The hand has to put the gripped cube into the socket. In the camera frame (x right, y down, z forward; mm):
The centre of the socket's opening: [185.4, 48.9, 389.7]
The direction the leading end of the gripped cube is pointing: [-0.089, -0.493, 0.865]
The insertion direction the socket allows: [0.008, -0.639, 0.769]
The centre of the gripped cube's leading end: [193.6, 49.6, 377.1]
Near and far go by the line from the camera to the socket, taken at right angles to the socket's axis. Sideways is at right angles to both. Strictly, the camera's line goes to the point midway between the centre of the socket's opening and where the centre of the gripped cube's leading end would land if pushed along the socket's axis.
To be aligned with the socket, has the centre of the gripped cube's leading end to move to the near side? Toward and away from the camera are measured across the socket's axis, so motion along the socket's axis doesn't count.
No

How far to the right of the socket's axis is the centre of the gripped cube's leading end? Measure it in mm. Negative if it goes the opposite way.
+11.0

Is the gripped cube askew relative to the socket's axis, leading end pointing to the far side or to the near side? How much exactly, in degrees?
Far side, 5 degrees

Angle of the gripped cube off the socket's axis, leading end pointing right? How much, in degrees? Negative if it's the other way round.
-10
